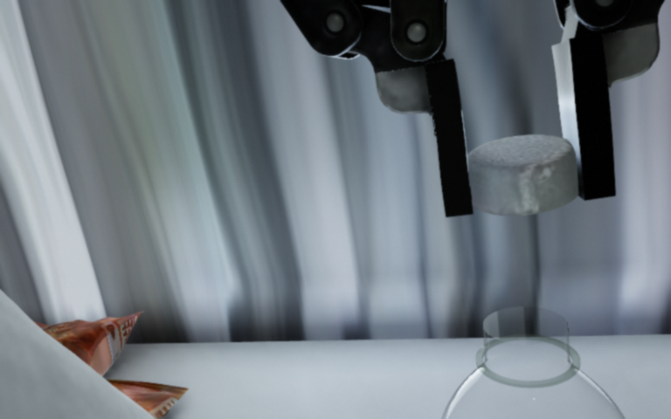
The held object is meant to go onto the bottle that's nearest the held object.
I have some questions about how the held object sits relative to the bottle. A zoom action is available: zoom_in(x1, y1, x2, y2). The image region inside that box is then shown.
zoom_in(320, 100, 600, 380)
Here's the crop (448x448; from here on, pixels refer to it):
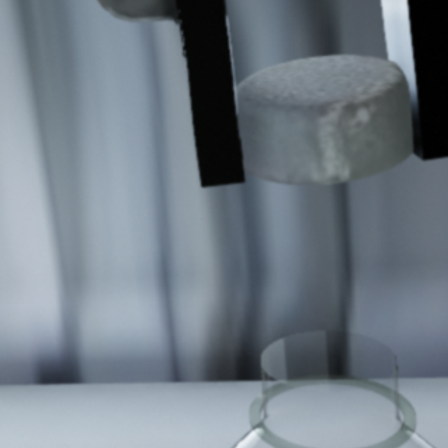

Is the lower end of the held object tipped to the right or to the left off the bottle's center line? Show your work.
Lower end at (324, 149)
10 mm back along its center line: (318, 91)
If it were straight, that would be at (320, 88)
The difference has a component of 2.5 px to the left
At about 6.59 px/mm, that's 2.5 / 6.59 = 0.4 mm
Its upper end leans asin(0.4 / 10) = 2° that way, so its lower end points to the right
Answer: right

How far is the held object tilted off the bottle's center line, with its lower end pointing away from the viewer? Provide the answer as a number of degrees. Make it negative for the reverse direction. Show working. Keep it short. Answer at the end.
If it were straight, the held object would be seen about 75° from end-on
It's seen about 67° from end-on
Its upper end leans 75 - 67 = 8° toward the viewer, so its lower end points away from the viewer
Answer: 8

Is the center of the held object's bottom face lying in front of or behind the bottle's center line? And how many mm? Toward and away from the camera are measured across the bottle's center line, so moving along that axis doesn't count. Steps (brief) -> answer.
Lower end at (324, 149), bottle at (327, 359)
Gap along the axis ≈ 36.9 mm
Pushed straight on, it lands at (336, 355)
Its miss has a component of 3.4 px away from the viewer
Scale that way ≈ 2.71 px/mm
Offset = 3.4 / 2.71 = 1.3 mm
Answer: behind, 1.3 mm
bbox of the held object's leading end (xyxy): [235, 116, 418, 186]
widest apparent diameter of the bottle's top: 136 px
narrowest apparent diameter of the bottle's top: 61 px
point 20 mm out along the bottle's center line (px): (320, 250)
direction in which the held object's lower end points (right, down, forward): [0.21, 0.91, 0.36]
